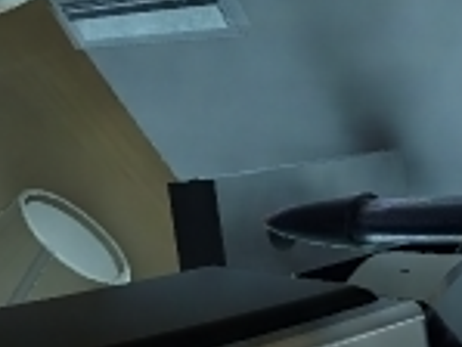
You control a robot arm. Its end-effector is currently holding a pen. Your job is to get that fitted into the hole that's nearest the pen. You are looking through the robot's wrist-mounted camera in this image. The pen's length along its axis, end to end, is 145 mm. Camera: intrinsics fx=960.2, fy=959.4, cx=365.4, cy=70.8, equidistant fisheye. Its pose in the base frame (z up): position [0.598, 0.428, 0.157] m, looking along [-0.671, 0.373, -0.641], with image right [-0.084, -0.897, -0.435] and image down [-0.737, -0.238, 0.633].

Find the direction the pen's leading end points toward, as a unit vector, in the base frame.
[-0.54, 0.83, -0.11]
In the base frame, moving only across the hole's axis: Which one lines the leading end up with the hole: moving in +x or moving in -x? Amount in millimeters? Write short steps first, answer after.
Move down in the image ≈ 2.0 mm, along [-0.63, -0.35, 0.70]
Move away from the camera ≈ 7.7 mm, along [-0.61, -0.34, -0.72]
x: 2.0 × -0.63 + 7.7 × -0.61 = -6.0 mm
Final answer: -x, 6.0 mm
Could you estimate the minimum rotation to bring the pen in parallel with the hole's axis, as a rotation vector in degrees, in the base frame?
[5, 3, -4]
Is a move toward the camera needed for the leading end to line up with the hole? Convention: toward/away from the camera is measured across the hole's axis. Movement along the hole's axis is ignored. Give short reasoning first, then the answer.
Leading end at (267, 222), hole at (283, 231)
Gap along the axis ≈ 3.9 mm
Pushed straight in, it lands at (254, 222)
Its miss has a component of 28.4 px toward the camera
Scale that way ≈ 3.66 px/mm
Offset = 28.4 / 3.66 = 7.8 mm
Final answer: No
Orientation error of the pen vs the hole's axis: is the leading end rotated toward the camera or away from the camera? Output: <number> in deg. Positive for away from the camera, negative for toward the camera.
7
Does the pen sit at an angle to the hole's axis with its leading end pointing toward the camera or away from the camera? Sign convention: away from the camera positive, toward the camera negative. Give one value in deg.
7
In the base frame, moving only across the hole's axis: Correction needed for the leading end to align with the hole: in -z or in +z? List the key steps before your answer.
Move down in the image ≈ 2.0 mm, along [-0.63, -0.35, 0.70]
Move away from the camera ≈ 7.7 mm, along [-0.61, -0.34, -0.72]
z: 2.0 × 0.7 + 7.7 × -0.72 = -4.1 mm
Final answer: -z
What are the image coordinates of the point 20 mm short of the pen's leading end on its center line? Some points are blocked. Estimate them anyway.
(331, 220)
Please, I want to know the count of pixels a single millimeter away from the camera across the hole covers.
3.6
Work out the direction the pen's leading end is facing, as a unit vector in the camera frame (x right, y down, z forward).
[-0.66, 0.14, 0.74]
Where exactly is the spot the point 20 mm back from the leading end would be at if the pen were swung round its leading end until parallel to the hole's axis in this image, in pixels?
(341, 217)
